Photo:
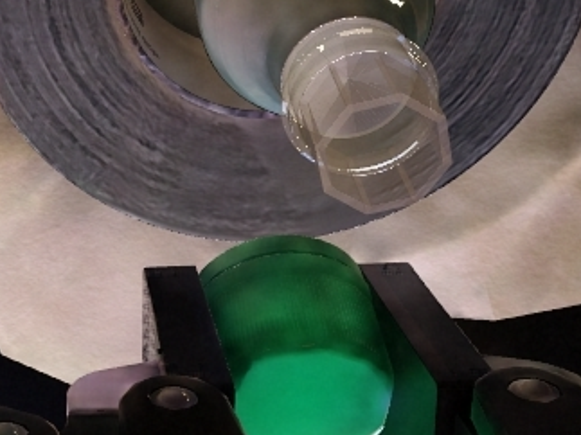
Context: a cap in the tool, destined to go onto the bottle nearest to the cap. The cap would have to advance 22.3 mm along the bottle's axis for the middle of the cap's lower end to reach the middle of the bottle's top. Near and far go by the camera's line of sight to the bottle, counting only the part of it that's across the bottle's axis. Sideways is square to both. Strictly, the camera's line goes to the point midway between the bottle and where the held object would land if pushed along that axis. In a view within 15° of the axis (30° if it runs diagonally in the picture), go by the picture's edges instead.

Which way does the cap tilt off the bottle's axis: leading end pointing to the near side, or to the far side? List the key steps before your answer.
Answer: Leading end at (275, 299)
20 mm back along its center line: (299, 408)
If it were straight, that would be at (294, 386)
The difference has a component of 24.1 px to the far side
At about 6.14 px/mm, that's 24.1 / 6.14 = 3.9 mm
Its back end leans asin(3.9 / 20) = 11° that way, so its leading end points to the near side
Answer: Near side
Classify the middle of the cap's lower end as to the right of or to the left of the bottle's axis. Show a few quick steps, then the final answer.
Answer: Leading end at (275, 299), bottle at (383, 155)
Gap along the axis ≈ 22.3 mm
Pushed straight on, it lands at (257, 221)
Its miss has a component of 140.7 px left
Scale that way ≈ 6.58 px/mm
Offset = 140.7 / 6.58 = 21.4 mm
Answer: Left
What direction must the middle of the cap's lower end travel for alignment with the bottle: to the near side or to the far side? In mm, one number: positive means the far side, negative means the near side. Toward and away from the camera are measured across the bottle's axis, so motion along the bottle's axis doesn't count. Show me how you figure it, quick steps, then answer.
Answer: Leading end at (275, 299), bottle at (383, 155)
Gap along the axis ≈ 22.3 mm
Pushed straight on, it lands at (257, 221)
Its miss has a component of 24.3 px to the far side
Scale that way ≈ 5.52 px/mm
Offset = 24.3 / 5.52 = 4.4 mm
Answer: -4.4
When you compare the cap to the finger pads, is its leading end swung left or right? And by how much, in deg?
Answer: 0 degrees
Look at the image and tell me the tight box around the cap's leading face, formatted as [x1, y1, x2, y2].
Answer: [186, 233, 364, 358]
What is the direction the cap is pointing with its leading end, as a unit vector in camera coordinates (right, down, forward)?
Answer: [0.02, -0.65, 0.76]
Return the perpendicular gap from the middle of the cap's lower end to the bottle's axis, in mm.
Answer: 21.8 mm
